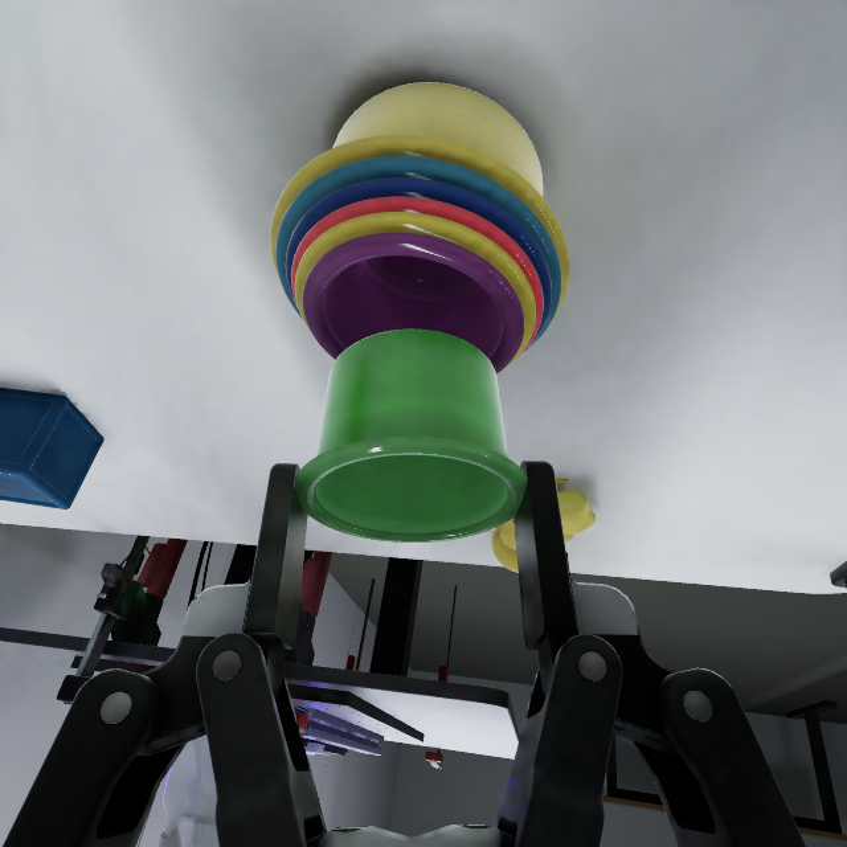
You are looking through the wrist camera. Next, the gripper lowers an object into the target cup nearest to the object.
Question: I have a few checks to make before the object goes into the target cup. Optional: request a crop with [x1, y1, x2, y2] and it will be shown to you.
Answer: [220, 160, 630, 570]
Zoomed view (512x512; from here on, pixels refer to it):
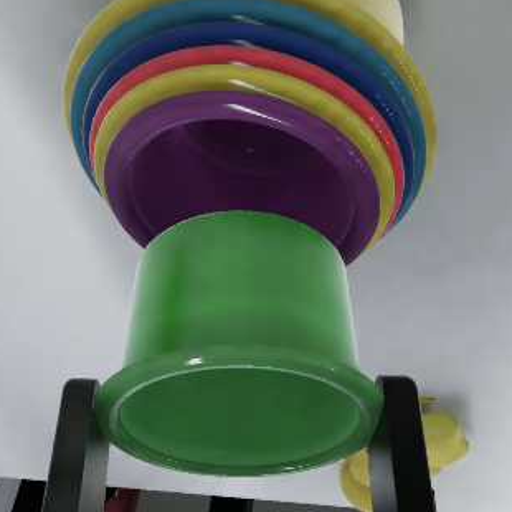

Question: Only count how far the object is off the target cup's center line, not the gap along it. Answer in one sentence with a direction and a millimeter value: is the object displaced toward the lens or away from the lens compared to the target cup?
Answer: It is displaced 8.4 mm away from the lens.

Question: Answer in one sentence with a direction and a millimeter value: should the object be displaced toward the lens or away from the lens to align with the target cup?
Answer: It should be displaced 8.4 mm toward the lens.

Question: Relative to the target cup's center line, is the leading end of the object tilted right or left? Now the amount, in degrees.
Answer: 8° left

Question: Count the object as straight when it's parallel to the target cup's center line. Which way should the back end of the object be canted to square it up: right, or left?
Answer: It should be canted left.

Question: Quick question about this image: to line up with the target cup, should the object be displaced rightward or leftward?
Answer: It should be displaced leftward.

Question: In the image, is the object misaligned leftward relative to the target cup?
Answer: No
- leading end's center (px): (241, 272)
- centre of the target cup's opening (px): (238, 211)
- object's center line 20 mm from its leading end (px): (240, 352)
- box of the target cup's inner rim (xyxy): [124, 121, 355, 279]
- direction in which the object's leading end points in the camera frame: [0.00, -0.85, 0.53]
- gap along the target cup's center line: 9.3 mm
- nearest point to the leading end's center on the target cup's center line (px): (232, 245)
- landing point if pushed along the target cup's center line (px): (247, 238)
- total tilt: 8°
